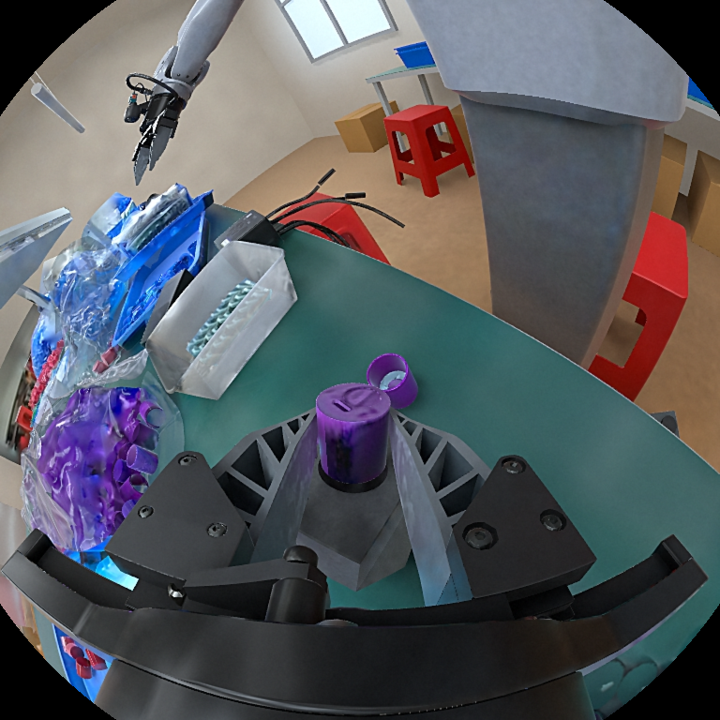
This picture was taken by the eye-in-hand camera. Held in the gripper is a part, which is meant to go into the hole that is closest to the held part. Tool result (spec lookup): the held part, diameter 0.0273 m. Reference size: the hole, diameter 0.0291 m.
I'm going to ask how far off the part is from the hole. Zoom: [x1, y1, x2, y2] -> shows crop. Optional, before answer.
[290, 370, 440, 520]
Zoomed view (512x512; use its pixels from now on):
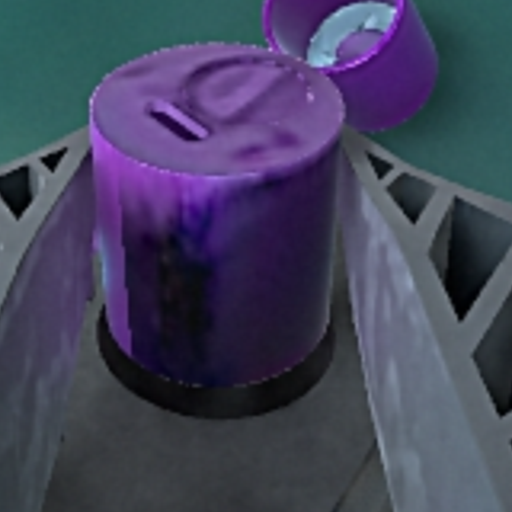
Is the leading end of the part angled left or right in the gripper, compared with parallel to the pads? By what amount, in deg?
0°
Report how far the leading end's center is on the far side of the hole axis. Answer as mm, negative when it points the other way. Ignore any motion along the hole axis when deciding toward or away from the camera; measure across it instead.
2.4
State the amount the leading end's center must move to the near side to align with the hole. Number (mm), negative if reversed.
2.4
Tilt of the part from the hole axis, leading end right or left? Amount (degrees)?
3° right
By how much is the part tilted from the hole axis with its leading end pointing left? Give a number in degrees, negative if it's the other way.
-3
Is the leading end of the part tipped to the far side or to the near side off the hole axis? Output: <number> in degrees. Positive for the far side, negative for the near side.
0
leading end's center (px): (218,308)
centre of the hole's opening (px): (216,330)
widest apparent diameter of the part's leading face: 221 px
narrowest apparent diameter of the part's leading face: 149 px
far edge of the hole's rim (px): (221,255)
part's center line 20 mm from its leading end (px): (217,178)
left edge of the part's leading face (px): (107,304)
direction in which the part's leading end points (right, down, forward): [-0.01, 0.91, 0.40]
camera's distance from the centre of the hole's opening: 12.8 cm
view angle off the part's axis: 47°
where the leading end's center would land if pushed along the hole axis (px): (217,317)
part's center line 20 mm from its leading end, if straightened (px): (226,178)
